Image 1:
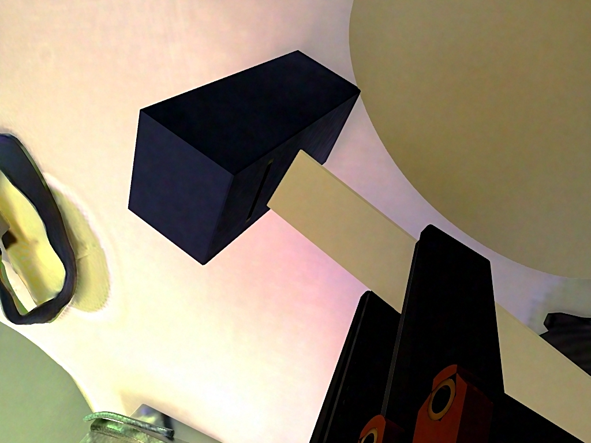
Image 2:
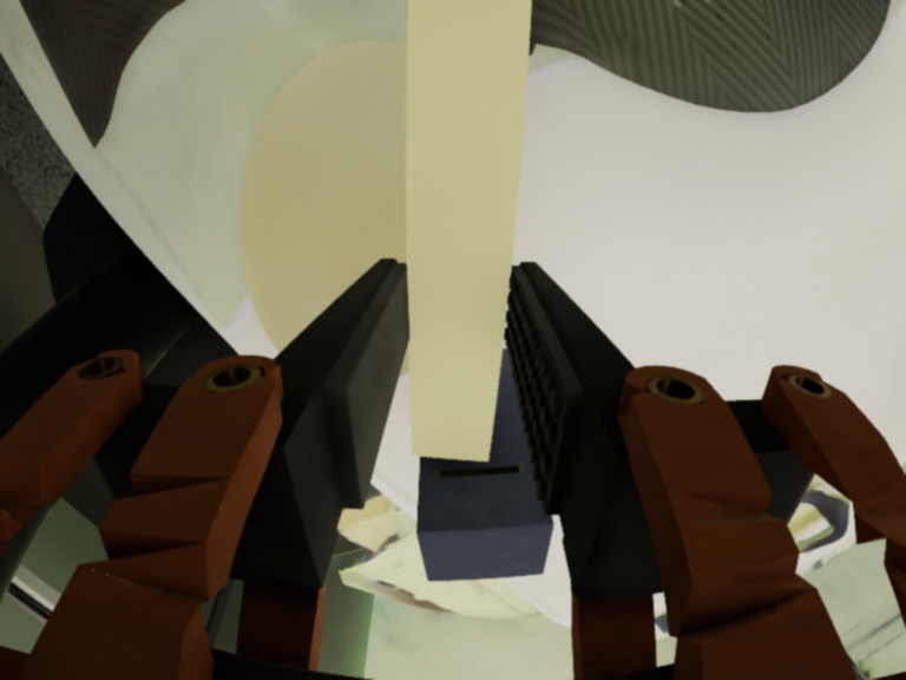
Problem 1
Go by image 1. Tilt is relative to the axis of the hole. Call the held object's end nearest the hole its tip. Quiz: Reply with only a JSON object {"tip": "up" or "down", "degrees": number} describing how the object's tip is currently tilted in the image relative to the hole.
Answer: {"tip": "up", "degrees": 4}
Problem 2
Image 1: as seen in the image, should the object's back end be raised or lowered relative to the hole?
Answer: it should be raised.
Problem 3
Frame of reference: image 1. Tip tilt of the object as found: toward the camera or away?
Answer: As found, the tip is tilted 3° toward the camera.
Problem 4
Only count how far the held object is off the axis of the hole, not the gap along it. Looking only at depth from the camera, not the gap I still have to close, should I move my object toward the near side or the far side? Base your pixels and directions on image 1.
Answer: Toward the far side.
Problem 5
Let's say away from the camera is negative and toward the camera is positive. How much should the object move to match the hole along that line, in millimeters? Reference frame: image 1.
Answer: -4.2 mm
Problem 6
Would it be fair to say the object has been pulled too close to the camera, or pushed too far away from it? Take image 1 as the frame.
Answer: pulled
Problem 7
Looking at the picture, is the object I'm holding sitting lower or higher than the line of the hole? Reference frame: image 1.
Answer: higher
